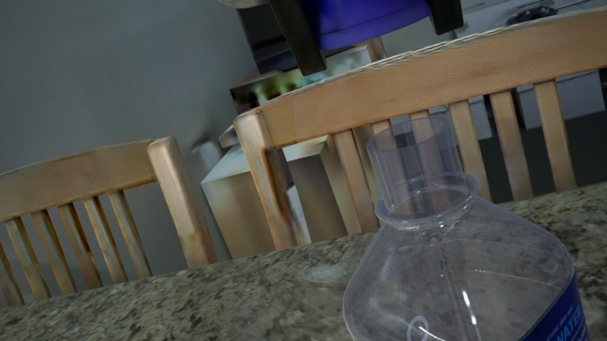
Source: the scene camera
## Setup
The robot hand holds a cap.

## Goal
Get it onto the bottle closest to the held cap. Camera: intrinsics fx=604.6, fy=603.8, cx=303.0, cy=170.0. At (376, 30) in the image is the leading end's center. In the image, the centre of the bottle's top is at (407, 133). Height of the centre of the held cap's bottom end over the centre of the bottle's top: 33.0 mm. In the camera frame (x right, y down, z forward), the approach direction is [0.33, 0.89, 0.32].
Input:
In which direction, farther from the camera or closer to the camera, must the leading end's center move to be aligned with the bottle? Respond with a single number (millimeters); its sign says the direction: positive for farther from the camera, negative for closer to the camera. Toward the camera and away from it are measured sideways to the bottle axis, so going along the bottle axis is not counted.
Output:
9.4
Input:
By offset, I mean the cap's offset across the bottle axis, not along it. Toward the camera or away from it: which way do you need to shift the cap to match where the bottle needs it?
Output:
Away
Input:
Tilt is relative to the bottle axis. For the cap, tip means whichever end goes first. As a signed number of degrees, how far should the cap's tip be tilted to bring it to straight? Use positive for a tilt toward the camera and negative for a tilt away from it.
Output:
-2°
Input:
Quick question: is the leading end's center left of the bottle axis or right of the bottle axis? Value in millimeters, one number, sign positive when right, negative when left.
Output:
0.1
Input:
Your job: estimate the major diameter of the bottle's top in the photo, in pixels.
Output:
87 px
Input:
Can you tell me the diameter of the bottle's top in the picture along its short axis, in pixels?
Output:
27 px
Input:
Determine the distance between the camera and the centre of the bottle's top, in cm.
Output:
18.1 cm
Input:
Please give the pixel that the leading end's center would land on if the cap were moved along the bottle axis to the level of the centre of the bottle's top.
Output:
(410, 143)
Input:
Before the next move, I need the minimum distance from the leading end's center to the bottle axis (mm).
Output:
9.4 mm
